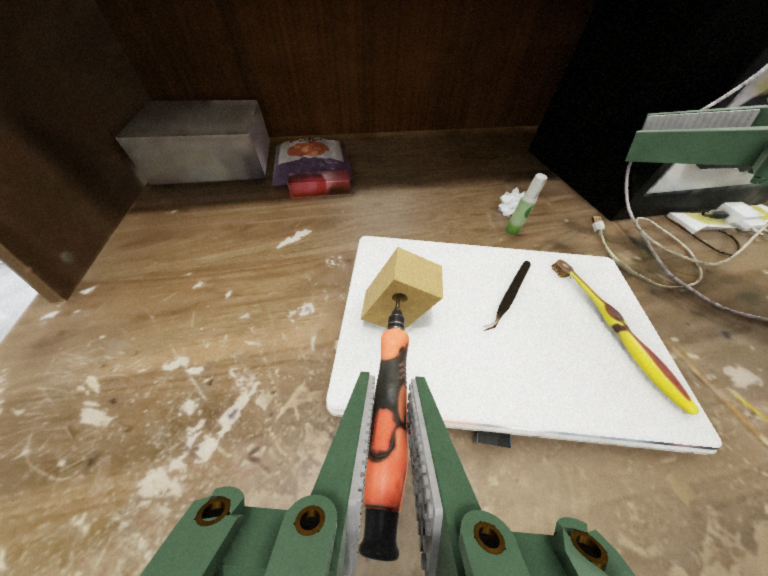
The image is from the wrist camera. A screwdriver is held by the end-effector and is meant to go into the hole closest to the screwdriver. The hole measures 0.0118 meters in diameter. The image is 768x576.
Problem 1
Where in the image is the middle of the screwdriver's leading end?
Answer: [398, 298]

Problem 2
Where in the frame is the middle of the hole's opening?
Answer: [399, 298]

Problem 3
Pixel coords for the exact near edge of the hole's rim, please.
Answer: [400, 293]

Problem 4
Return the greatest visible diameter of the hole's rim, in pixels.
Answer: 16 px

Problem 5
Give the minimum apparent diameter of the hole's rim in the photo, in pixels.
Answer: 9 px

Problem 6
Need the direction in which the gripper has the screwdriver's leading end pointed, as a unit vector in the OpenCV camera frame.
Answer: [0.10, -0.74, 0.67]

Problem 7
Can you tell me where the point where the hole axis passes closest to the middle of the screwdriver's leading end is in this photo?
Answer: [399, 301]

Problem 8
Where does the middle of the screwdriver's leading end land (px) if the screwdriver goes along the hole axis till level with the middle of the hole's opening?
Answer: [398, 294]

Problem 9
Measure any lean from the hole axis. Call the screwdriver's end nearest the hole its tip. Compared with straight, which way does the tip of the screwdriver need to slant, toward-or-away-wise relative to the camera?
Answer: Toward the camera

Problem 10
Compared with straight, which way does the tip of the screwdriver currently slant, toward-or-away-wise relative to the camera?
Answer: Away from the camera

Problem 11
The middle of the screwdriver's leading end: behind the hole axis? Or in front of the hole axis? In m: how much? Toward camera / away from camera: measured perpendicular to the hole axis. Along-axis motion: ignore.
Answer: in front, 0.0043 m

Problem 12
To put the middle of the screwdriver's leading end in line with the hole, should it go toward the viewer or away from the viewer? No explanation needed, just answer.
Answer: away

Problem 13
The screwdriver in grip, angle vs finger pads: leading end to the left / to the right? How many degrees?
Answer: right, 2°

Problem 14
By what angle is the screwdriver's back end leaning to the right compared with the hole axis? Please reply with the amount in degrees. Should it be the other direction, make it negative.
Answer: 1
